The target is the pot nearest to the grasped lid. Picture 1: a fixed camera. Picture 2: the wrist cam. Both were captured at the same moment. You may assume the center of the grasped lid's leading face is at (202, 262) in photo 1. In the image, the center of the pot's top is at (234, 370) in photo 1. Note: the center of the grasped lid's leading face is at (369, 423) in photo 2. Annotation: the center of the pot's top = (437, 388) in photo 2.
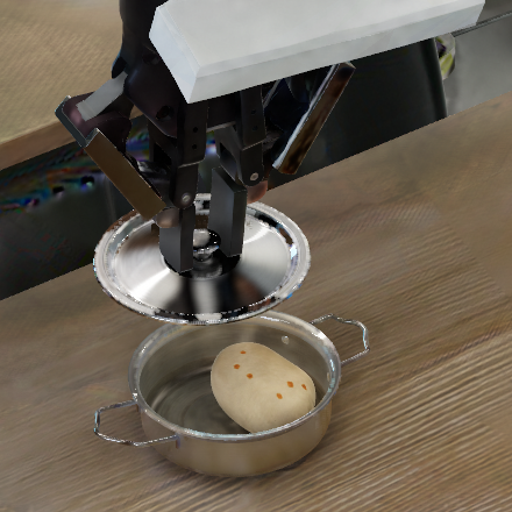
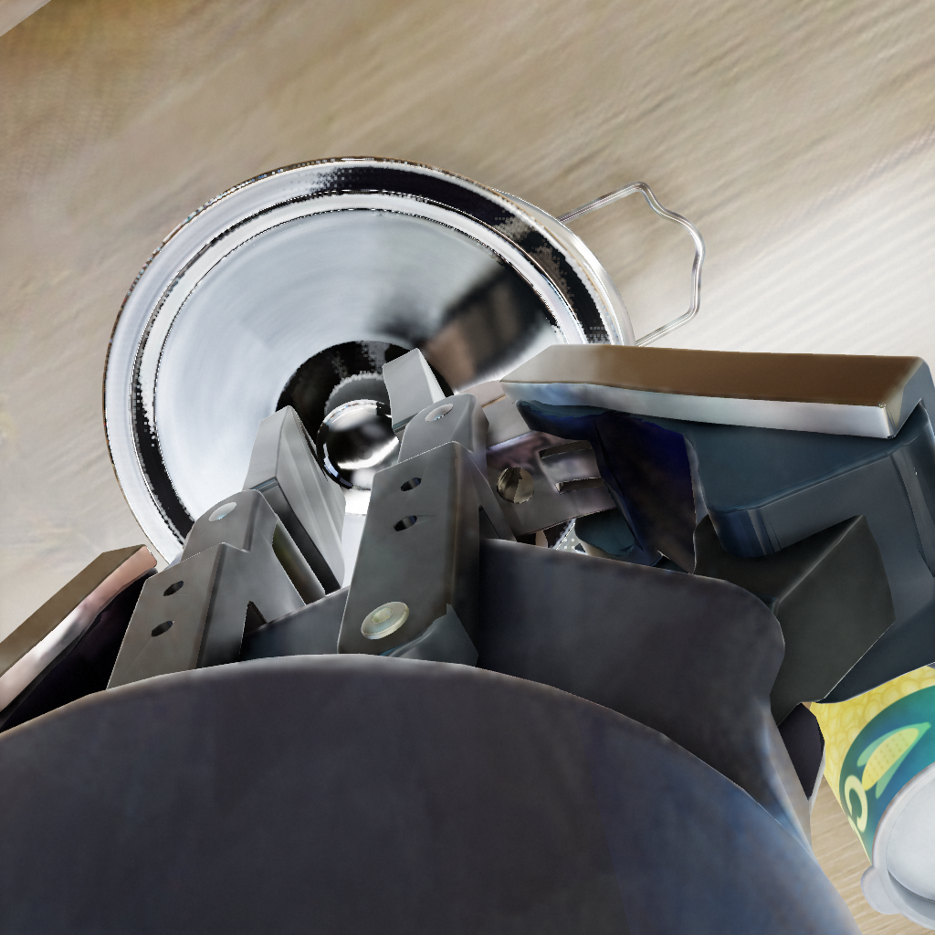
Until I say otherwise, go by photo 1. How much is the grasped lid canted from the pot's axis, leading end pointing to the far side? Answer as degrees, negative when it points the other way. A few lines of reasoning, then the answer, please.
Leading end at (202, 262)
10 mm back along its center line: (201, 244)
If it were straight, that would be at (201, 244)
The difference has a component of 0.2 px to the near side
At about 1.29 px/mm, that's 0.2 / 1.29 = 0.2 mm
Its tail end leans asin(0.2 / 10) = 1° that way, so its leading end points to the far side
Answer: 1

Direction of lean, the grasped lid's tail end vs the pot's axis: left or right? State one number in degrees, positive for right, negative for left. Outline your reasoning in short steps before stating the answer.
Leading end at (202, 262)
10 mm back along its center line: (201, 244)
If it were straight, that would be at (201, 244)
The difference has a component of 0.2 px right
At about 2.22 px/mm, that's 0.2 / 2.22 = 0.1 mm
Its tail end leans asin(0.1 / 10) = 1° that way, so its leading end points left
Answer: 1

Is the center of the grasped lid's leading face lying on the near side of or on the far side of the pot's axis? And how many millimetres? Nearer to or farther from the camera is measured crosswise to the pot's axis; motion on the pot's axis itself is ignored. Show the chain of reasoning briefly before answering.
Photo 1: leading end at (202, 262), pot at (234, 370)
Photo 2: leading end at (369, 423), pot at (437, 388)
Let g be the gap along the axis, d the offset away from photo 1's camera, and s the offset to the right in photo 1
s ≈ -12.6 mm
In photo 1 it looks 49.3 mm out along the axis: 0.79 g + 0.61 d = 49.3
In photo 2 it looks 7.1 mm out along the axis: 0.3 g - 0.95 d - 0.01 s = 7.1
Solving: g = 54.7 mm, d = 9.9 mm
Answer: 9.9 mm to the far side

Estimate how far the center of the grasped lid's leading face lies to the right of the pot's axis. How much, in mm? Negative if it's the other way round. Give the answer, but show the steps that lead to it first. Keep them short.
Leading end at (202, 262), pot at (234, 370)
Gap along the axis ≈ 54.8 mm
Pushed straight on, it lands at (206, 358)
Its miss has a component of 27.3 px left
Scale that way ≈ 2.16 px/mm
Offset = 27.3 / 2.16 = 12.6 mm
Answer: -12.6
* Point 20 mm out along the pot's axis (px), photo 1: (233, 335)
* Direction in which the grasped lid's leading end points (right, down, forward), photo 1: [0.02, 0.81, 0.59]
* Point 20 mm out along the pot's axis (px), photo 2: (436, 414)
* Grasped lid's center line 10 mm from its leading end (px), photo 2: (366, 442)
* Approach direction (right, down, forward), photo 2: [-0.02, -0.37, 0.93]
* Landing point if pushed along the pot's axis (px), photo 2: (385, 348)
